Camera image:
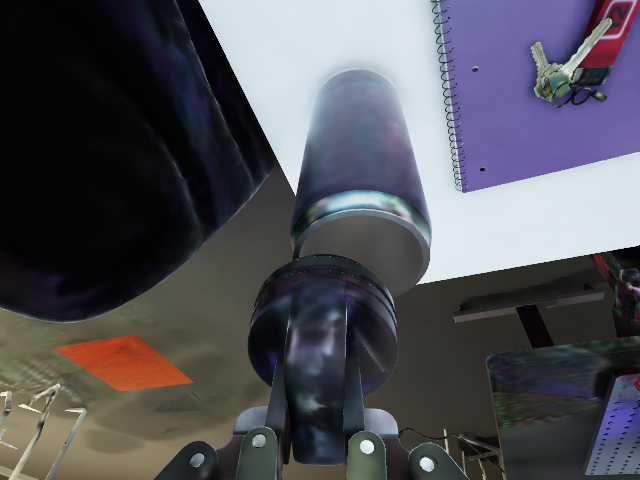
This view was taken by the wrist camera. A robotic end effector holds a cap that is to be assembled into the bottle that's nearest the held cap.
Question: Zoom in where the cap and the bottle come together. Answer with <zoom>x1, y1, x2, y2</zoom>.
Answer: <zoom>210, 90, 600, 480</zoom>
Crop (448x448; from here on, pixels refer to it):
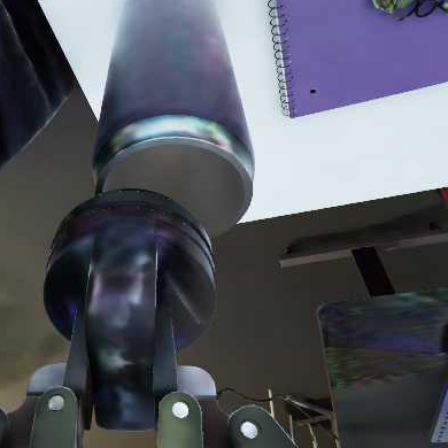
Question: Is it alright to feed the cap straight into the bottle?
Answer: Not yet. Tilt the cap's rear end 14.6 degrees further from the camera, pivoting on its leading end. Shift the cap 19.6 mm to the right and 18.8 mm nearer to the camera. Then push it straight in.
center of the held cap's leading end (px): [132, 247]
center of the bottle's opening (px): [172, 198]
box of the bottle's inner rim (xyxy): [102, 144, 244, 241]
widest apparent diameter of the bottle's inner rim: 143 px
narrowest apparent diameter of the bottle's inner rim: 97 px
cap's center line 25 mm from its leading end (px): [129, 283]
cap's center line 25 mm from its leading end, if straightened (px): [129, 292]
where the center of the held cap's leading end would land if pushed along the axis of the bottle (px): [133, 221]
